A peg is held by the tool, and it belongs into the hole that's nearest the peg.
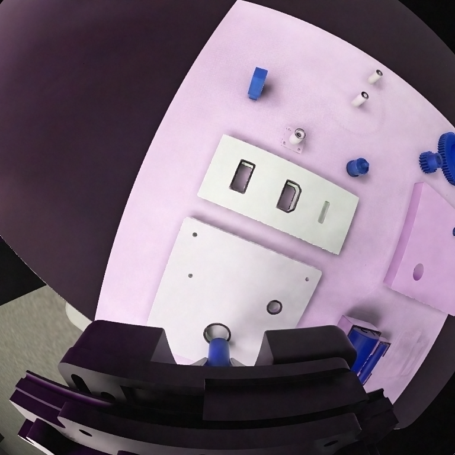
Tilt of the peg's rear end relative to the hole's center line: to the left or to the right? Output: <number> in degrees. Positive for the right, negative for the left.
0

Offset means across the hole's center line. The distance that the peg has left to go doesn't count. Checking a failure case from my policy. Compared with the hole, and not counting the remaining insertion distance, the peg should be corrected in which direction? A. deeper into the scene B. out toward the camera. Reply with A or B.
B
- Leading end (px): [219, 345]
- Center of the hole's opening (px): [217, 335]
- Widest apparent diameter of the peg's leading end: 20 px
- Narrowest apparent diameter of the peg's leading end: 16 px
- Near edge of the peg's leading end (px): [219, 337]
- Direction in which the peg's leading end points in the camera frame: [-0.02, -0.07, 1.00]
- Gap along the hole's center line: 3.7 mm
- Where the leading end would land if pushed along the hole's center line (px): [219, 343]
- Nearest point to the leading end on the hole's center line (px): [217, 337]
